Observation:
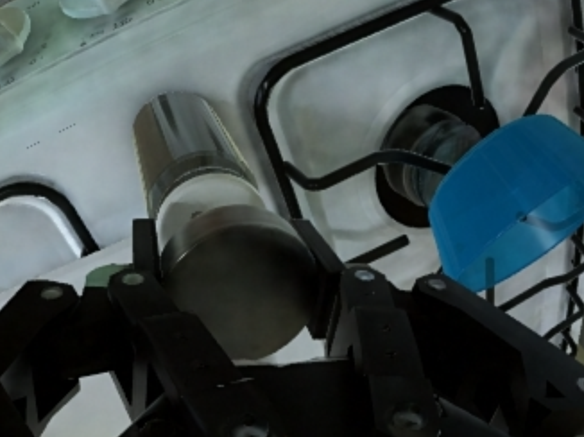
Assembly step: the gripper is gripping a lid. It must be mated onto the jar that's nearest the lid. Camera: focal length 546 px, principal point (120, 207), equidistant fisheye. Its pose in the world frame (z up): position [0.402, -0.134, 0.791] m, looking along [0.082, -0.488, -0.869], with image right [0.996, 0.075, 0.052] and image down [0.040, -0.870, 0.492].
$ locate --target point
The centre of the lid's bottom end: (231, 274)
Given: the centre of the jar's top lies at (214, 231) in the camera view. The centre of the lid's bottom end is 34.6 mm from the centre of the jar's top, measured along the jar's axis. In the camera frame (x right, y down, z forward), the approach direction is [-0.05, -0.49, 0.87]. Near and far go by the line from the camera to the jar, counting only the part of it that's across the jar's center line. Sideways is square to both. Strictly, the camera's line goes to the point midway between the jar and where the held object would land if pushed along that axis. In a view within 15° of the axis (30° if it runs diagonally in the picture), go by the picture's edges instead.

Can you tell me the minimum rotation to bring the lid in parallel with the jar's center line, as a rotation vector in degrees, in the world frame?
[7, 3, 0]
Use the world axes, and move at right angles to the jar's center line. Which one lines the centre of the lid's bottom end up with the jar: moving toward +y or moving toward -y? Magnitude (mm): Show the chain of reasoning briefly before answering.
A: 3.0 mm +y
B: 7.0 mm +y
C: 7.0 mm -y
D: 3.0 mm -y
Move to the right ≈ -0.4 mm, along [0.89, 0.45, 0.00]
Move away from the viewer ≈ 7.7 mm, along [0.45, -0.89, 0.00]
y: -0.4 × 0.45 + 7.7 × -0.89 = -7.0 mm
So: C
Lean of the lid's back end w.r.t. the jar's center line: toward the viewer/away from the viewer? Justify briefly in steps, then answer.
If it were straight, the lid would be seen about 39° from end-on
It's seen about 32° from end-on
Its back end leans 39 - 32 = 7° toward the viewer, so its leading end points away from the viewer
So: Toward
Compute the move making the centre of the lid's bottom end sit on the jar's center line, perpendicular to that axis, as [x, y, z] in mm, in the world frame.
[3.1, -7.0, 0.0]
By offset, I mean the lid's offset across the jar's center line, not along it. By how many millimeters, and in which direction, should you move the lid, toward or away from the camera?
7.7 mm away from the camera
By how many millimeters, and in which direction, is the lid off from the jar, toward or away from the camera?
7.7 mm toward the camera
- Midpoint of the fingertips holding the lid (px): (218, 244)
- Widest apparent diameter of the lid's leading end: 153 px
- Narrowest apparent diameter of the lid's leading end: 130 px
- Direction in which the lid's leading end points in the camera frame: [-0.01, -0.38, 0.92]
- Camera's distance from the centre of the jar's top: 18.8 cm
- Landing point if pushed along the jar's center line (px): (208, 213)
